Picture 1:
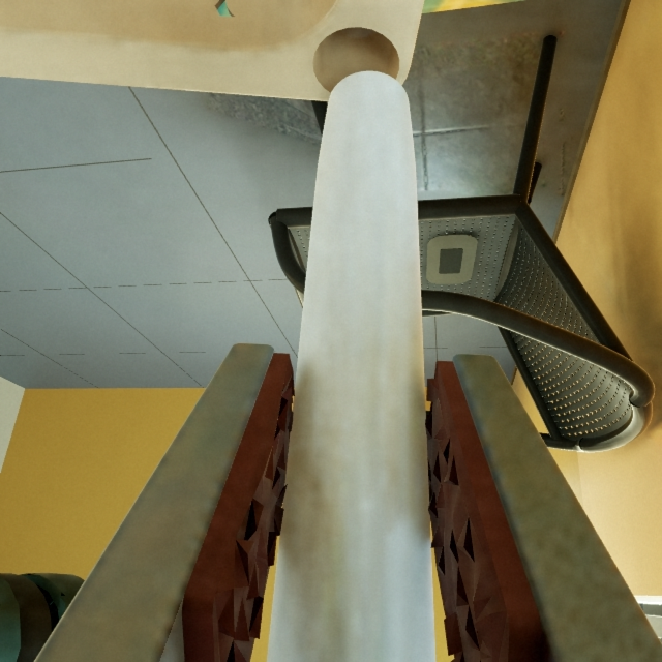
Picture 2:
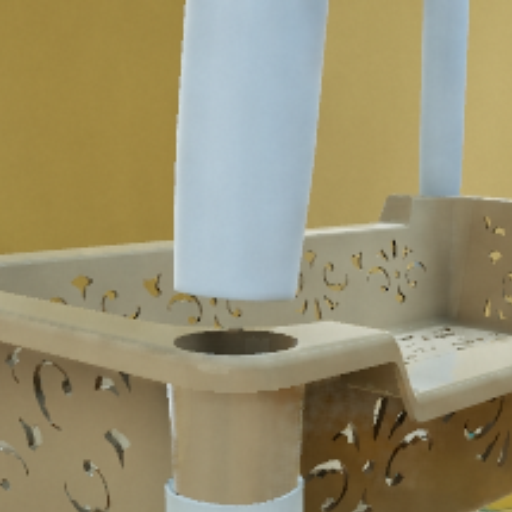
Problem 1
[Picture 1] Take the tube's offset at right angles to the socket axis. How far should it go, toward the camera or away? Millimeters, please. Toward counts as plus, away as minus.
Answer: +3 mm
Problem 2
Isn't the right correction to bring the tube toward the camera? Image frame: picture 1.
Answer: Yes
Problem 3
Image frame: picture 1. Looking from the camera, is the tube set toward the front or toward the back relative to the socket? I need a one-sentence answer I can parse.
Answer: It is set toward the back.
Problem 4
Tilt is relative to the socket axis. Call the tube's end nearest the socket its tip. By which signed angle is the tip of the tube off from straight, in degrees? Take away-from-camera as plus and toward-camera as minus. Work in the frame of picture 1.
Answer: +7.1°
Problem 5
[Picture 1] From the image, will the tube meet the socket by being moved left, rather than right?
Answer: Yes
